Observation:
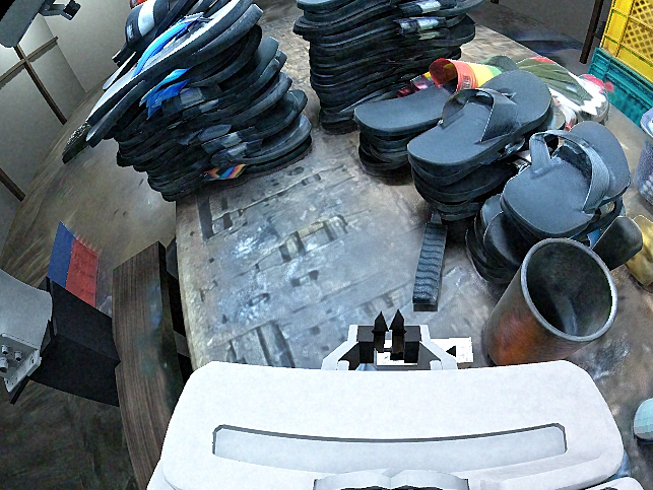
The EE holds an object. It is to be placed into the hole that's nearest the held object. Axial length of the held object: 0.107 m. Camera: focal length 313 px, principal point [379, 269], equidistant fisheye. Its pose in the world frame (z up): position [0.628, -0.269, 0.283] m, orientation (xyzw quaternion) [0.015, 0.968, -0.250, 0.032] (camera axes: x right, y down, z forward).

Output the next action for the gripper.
Tilt the object's top 3° left and 3° up in the image, pivoting on its leading end. Shift the object 13.6 mm right. Then push it straight in.

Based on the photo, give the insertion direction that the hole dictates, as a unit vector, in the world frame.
[0.00, 0.00, -1.00]

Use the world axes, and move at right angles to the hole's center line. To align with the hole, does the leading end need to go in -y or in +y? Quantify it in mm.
0.5 mm +y

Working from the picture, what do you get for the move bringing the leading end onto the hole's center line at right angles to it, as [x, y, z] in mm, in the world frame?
[-13.6, 0.5, 0.0]

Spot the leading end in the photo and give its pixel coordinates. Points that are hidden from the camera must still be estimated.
[387, 350]

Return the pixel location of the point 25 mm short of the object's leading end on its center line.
[388, 344]

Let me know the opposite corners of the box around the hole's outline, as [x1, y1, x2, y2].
[390, 345, 418, 360]

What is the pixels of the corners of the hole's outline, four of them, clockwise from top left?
[390, 346], [418, 345], [418, 359], [391, 360]

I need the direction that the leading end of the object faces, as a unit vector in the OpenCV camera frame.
[0.02, 0.43, 0.90]

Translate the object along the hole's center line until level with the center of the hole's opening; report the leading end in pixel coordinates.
[388, 353]

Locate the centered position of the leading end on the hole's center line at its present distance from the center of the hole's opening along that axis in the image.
[404, 350]

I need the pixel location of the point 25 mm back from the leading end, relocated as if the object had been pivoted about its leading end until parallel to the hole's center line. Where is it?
[386, 342]

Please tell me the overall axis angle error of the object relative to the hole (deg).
5
